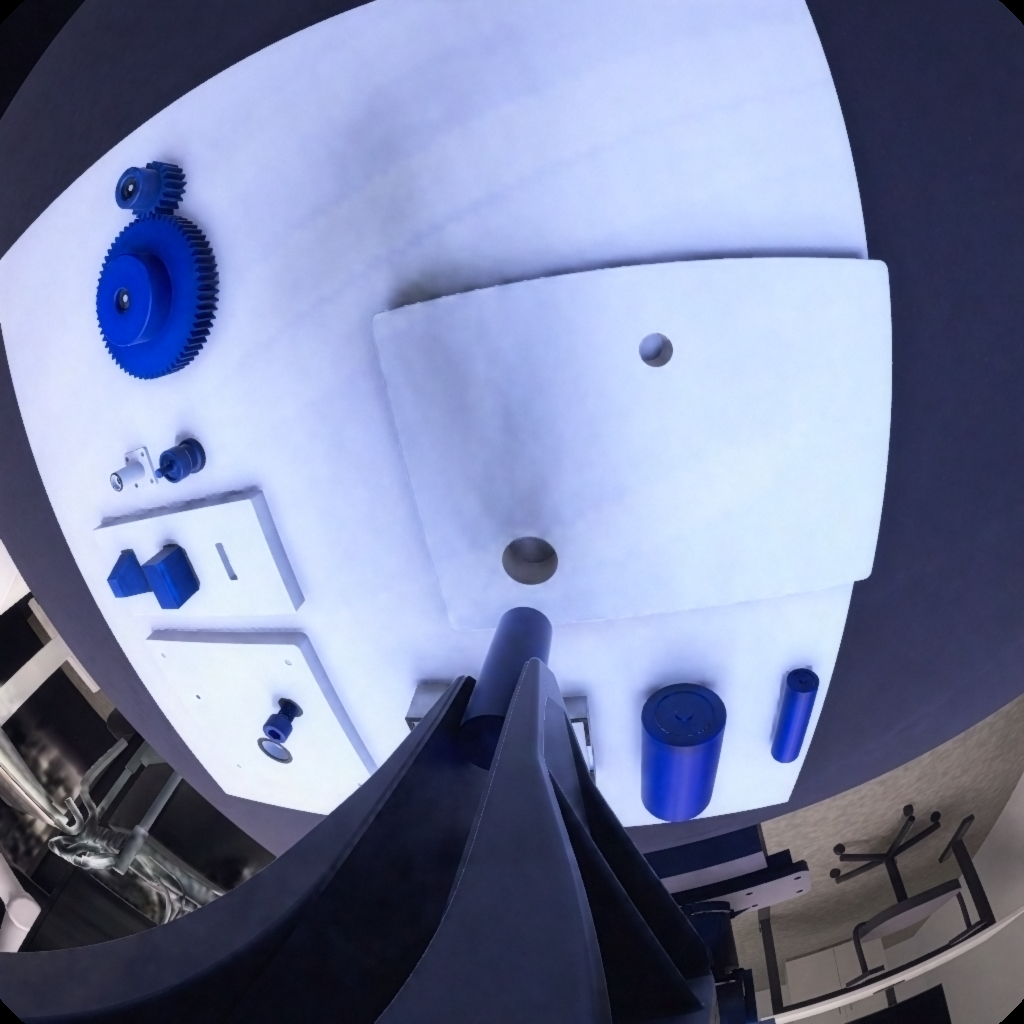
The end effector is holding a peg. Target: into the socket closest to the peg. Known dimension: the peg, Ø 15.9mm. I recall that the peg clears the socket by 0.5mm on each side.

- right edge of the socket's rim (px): (557, 565)
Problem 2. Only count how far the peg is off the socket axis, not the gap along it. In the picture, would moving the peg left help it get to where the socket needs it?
Yes
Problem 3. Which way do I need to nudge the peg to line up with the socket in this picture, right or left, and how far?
Left, 1.5 mm
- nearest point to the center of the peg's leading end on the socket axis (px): (524, 597)
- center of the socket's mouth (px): (529, 561)
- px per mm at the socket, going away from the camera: 2.8
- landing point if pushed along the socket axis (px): (530, 592)
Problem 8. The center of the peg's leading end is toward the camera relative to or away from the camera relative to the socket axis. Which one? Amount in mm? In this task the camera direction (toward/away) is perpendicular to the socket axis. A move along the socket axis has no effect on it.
away, 11.6 mm
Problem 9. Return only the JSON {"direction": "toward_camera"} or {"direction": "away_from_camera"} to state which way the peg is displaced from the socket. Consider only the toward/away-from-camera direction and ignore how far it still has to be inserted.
{"direction": "away_from_camera"}
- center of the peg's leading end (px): (524, 630)
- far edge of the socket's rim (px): (526, 584)
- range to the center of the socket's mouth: 15.0 cm
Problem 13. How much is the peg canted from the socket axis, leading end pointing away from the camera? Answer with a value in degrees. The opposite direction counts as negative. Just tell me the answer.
9
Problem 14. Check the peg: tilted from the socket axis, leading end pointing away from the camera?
yes
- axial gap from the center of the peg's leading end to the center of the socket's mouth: 19.6 mm
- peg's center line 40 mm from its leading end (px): (502, 717)
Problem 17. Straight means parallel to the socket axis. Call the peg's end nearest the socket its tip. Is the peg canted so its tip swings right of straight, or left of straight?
Right
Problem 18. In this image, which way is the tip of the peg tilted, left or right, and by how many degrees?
Right, 3 degrees
